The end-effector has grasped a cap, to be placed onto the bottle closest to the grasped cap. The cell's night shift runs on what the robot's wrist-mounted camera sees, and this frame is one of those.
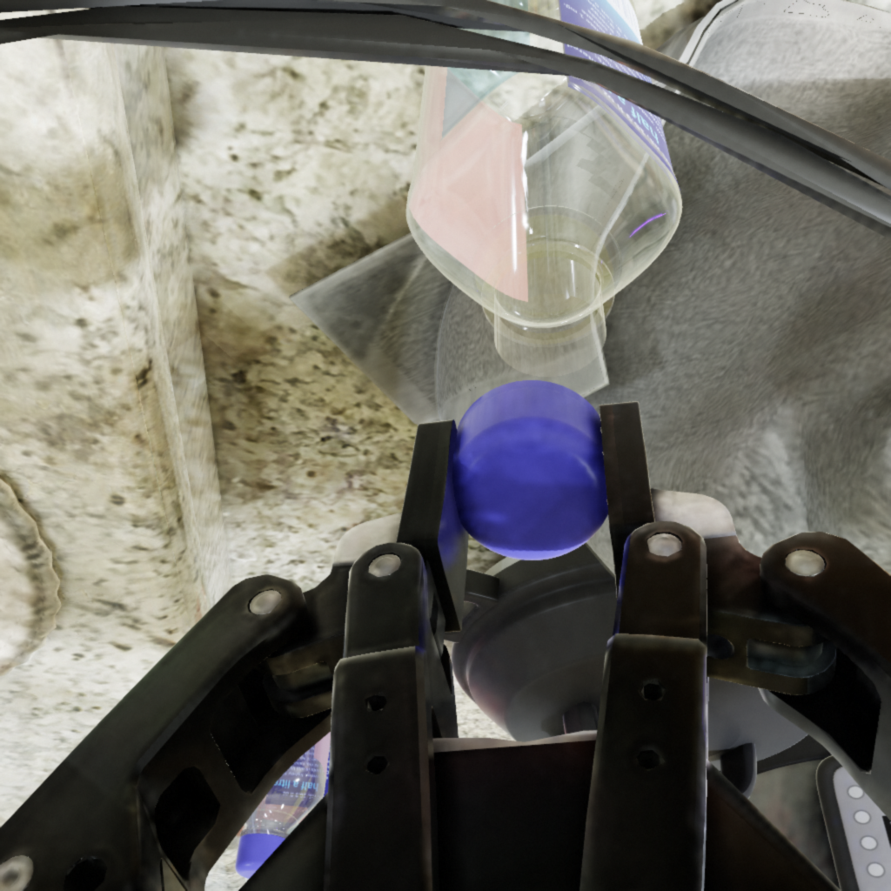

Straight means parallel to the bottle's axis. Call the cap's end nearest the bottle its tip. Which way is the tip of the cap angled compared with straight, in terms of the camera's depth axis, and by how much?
Away from the camera, 21°

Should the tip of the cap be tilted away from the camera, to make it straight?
No
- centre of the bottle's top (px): (549, 337)
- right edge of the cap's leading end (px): (608, 446)
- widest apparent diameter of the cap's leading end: 154 px
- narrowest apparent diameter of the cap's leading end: 134 px
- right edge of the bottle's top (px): (606, 334)
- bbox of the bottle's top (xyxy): [493, 293, 606, 377]
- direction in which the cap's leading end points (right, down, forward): [0.08, -0.47, 0.88]
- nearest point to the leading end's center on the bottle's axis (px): (555, 449)
